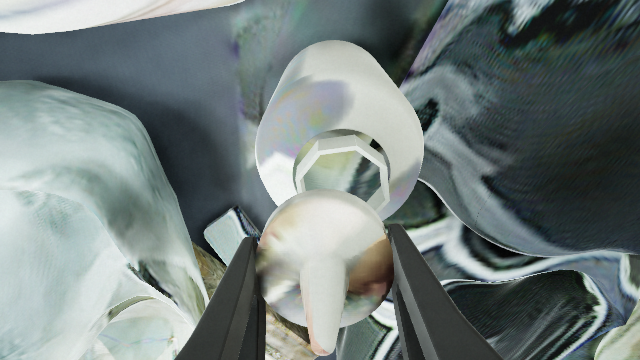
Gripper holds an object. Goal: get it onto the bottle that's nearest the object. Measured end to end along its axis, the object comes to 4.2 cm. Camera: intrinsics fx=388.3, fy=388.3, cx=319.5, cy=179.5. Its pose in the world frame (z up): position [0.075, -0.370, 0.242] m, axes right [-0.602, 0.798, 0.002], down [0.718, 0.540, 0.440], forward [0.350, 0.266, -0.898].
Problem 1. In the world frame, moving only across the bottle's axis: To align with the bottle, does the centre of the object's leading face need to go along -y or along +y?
-y
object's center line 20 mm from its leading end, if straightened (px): (325, 295)

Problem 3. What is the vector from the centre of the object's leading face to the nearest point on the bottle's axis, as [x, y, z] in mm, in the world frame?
[-11.4, -0.8, 0.0]
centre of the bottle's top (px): (343, 190)
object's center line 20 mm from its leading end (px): (324, 285)
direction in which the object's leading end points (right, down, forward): [0.02, -0.31, 0.95]

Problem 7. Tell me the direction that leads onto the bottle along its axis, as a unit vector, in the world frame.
[0.00, 0.00, -1.00]

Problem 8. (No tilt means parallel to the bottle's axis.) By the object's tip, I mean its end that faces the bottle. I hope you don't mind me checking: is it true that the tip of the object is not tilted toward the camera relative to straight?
Yes

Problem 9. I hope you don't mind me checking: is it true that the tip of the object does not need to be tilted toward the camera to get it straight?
No

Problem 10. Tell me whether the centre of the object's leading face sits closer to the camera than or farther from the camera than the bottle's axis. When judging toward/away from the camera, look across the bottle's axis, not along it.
farther

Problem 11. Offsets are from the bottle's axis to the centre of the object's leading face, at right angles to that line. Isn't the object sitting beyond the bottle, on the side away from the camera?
Yes

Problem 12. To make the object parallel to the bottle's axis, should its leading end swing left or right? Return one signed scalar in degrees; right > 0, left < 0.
-1
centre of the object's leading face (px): (324, 247)
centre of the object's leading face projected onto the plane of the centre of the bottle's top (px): (323, 215)
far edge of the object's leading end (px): (328, 301)
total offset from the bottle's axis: 11 mm
